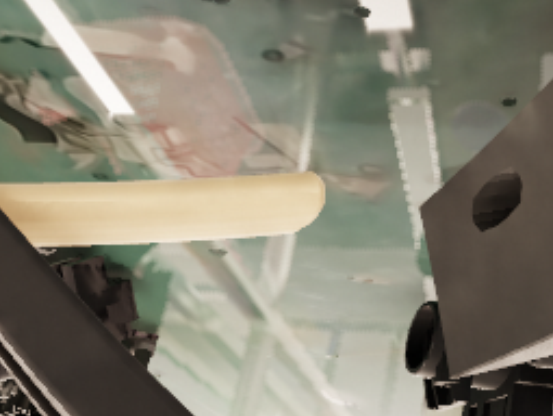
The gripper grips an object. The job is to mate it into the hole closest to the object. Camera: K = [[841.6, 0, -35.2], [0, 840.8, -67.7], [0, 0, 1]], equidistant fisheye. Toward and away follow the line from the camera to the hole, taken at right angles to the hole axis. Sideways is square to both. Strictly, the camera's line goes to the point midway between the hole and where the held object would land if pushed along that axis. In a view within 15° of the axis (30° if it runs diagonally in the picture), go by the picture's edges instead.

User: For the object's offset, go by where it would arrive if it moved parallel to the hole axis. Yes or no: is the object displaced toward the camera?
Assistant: No

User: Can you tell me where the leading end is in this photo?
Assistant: (312, 202)

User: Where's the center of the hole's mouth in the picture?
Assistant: (495, 200)

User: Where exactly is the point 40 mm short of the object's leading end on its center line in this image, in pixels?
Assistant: (30, 216)

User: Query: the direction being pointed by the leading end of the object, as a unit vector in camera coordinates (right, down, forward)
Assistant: [1.00, -0.02, -0.06]

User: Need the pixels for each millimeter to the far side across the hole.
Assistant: 3.4

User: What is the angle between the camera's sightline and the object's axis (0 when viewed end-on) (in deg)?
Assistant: 71°

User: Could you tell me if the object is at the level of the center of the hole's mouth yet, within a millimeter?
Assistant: no

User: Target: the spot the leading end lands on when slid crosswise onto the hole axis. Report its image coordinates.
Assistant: (319, 225)

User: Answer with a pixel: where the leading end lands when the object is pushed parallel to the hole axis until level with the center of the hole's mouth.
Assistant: (486, 180)
